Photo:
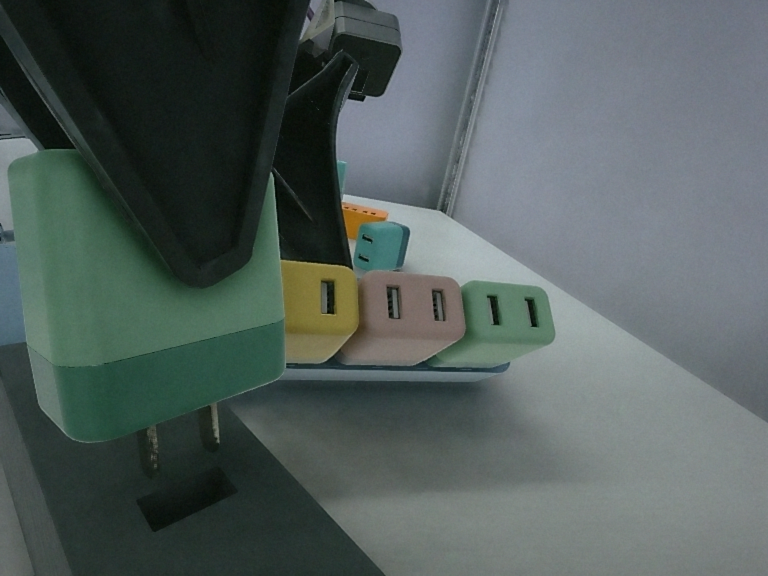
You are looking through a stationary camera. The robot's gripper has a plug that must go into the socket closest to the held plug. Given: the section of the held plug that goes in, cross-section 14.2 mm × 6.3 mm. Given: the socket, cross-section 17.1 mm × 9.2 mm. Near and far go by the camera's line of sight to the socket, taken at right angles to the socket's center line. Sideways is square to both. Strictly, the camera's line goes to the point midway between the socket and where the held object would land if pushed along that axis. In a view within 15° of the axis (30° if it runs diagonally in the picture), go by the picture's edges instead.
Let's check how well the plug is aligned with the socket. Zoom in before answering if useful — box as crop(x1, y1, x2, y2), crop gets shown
crop(0, 196, 380, 576)
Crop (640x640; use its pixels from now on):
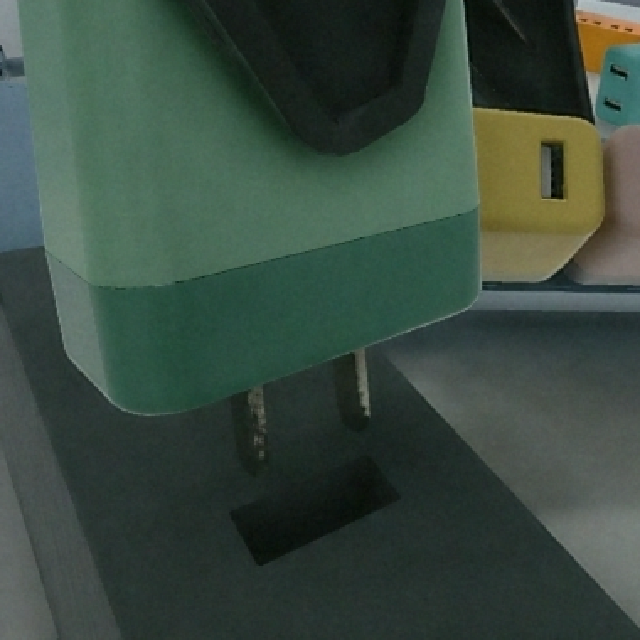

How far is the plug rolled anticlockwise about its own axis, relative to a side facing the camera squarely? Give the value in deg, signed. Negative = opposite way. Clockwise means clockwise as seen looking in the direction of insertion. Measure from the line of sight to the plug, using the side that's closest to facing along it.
23

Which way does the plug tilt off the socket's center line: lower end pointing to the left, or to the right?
Right

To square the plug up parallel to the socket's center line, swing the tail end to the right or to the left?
Right

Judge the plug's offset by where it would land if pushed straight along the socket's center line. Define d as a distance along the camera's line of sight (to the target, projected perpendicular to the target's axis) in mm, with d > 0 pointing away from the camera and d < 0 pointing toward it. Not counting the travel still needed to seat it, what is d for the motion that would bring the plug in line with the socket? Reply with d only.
-6

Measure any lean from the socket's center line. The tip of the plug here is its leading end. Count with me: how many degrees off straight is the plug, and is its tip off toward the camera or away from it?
12 degrees, toward the camera.

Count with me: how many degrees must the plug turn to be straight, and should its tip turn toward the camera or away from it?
12 degrees, away from the camera.

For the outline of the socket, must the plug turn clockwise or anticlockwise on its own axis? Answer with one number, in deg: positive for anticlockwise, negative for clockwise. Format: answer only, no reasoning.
-3

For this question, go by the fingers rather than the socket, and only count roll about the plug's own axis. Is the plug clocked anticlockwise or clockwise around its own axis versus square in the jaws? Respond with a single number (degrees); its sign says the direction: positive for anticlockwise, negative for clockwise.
9
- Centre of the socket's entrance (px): [318, 505]
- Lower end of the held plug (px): [307, 448]
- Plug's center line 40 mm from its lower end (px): [276, 134]
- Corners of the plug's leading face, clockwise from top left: [238, 466], [349, 418], [370, 432], [257, 483]
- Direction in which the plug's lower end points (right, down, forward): [0.01, 0.98, 0.18]
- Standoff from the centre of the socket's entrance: 3 mm
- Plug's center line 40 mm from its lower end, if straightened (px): [326, 154]
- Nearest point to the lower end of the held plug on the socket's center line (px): [319, 484]
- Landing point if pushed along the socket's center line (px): [305, 468]
